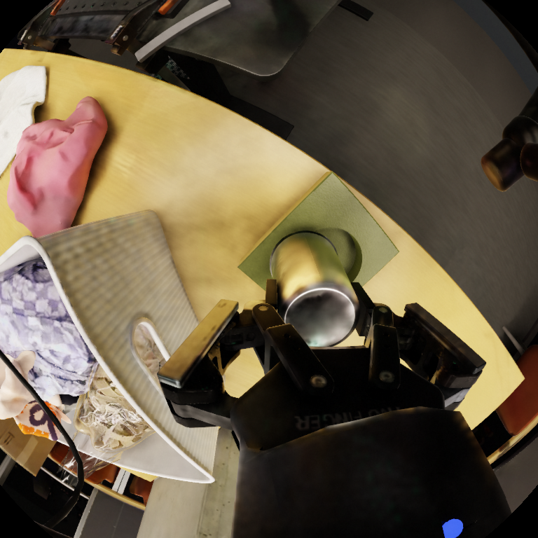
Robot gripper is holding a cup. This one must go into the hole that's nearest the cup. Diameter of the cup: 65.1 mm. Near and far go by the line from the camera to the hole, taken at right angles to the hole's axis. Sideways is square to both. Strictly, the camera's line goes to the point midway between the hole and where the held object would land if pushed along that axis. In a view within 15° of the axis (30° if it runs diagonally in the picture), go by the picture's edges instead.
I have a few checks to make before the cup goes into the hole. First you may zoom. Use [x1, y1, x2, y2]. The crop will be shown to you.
[200, 200, 420, 420]
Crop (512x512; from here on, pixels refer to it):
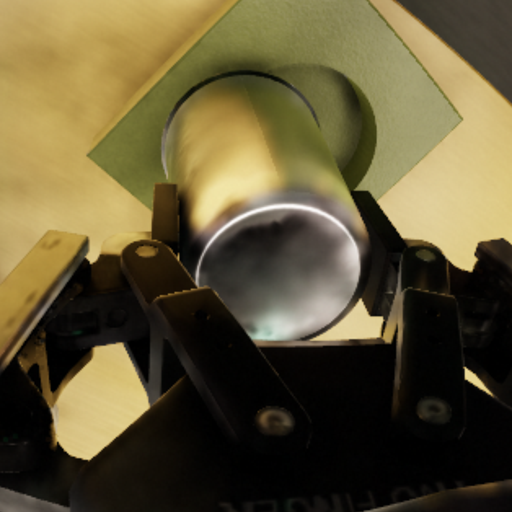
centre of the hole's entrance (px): (300, 143)
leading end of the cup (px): (242, 148)
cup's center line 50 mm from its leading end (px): (259, 206)
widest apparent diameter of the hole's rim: 161 px
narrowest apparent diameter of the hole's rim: 149 px
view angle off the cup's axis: 22°
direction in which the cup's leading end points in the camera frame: [0.03, -0.38, 0.92]
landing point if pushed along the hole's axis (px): (238, 138)
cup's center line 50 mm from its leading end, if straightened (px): (259, 203)
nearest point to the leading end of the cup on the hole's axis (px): (306, 154)

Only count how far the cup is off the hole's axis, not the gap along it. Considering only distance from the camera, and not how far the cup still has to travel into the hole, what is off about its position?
It is too close to the camera

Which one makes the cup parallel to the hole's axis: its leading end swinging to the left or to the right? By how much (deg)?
left, 1°

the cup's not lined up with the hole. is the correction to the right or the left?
to the right

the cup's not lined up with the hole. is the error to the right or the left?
to the left

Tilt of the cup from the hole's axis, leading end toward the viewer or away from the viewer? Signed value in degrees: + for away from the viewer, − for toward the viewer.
-1
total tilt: 1°
